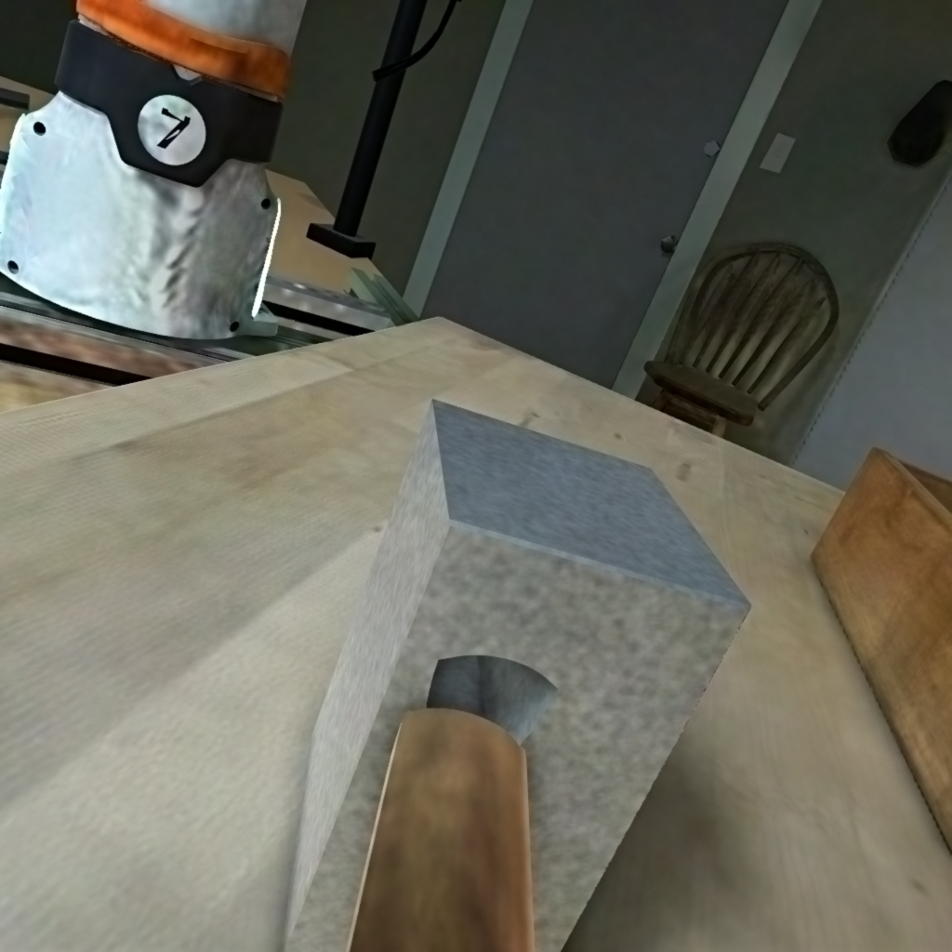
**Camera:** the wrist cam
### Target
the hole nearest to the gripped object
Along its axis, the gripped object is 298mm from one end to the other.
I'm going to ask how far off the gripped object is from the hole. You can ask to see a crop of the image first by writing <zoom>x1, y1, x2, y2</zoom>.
<zoom>300, 510, 680, 890</zoom>
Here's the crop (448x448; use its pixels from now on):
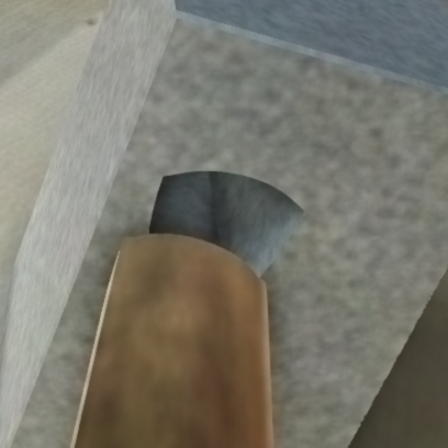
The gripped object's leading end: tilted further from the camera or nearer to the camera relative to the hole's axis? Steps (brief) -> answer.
Leading end at (176, 297)
10 mm back along its center line: (166, 389)
If it were straight, that would be at (184, 390)
The difference has a component of 3.4 px nearer to the camera
At about 9.82 px/mm, that's 3.4 / 9.82 = 0.3 mm
Its rear end leans asin(0.3 / 10) = 2° that way, so its leading end points further from the camera
Answer: Further
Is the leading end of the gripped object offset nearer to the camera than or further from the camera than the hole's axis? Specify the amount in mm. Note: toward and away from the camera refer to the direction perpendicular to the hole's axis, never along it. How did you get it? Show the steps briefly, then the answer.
Leading end at (176, 297), hole at (216, 235)
Gap along the axis ≈ 11.8 mm
Pushed straight in, it lands at (168, 210)
Its miss has a component of 31.5 px nearer to the camera
Scale that way ≈ 8.36 px/mm
Offset = 31.5 / 8.36 = 3.8 mm
Answer: 3.8 mm nearer
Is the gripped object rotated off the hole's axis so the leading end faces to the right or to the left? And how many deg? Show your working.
Leading end at (176, 297)
10 mm back along its center line: (166, 389)
If it were straight, that would be at (184, 390)
The difference has a component of 17.9 px to the left
At about 13.25 px/mm, that's 17.9 / 13.25 = 1.4 mm
Its rear end leans asin(1.4 / 10) = 8° that way, so its leading end points to the right
Answer: 8° right
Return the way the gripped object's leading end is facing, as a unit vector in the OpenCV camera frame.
[0.05, -0.37, 0.93]
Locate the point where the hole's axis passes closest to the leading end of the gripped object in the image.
(230, 324)
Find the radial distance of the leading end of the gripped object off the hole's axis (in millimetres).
5.7
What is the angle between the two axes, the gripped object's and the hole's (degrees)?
8
